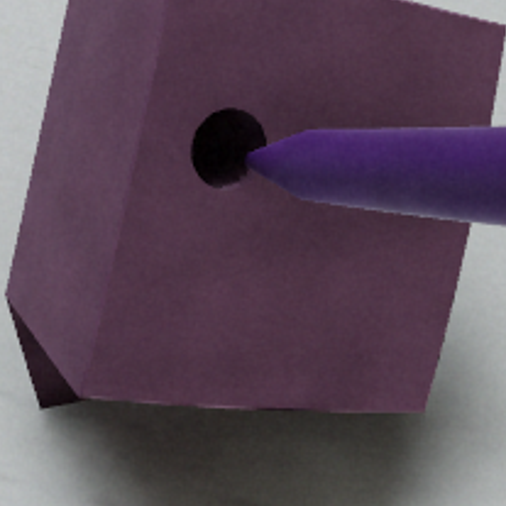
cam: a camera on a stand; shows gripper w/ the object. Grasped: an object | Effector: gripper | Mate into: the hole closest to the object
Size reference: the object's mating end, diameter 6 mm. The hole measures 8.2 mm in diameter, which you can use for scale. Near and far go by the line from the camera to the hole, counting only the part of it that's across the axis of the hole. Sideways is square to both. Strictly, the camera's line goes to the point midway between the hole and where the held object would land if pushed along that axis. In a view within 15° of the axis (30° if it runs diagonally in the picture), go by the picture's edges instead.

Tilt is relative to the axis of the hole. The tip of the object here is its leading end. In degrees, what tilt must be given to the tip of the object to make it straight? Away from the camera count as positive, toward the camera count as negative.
-4°

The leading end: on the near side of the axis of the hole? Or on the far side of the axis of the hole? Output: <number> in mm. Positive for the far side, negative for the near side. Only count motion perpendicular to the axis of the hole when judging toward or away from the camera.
0.5

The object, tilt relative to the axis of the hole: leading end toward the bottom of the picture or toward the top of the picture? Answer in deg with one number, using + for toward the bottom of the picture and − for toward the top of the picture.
5

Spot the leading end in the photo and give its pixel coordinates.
[251, 160]

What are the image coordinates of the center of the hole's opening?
[229, 149]

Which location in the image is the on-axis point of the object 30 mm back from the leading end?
[424, 172]

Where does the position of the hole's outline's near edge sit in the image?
[193, 137]

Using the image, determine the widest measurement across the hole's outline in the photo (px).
83 px

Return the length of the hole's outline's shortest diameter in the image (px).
74 px

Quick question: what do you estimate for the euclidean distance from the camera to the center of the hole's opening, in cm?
9.7 cm

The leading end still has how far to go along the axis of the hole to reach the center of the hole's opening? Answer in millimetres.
4.4 mm

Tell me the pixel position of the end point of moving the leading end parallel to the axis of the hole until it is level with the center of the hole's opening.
[232, 154]
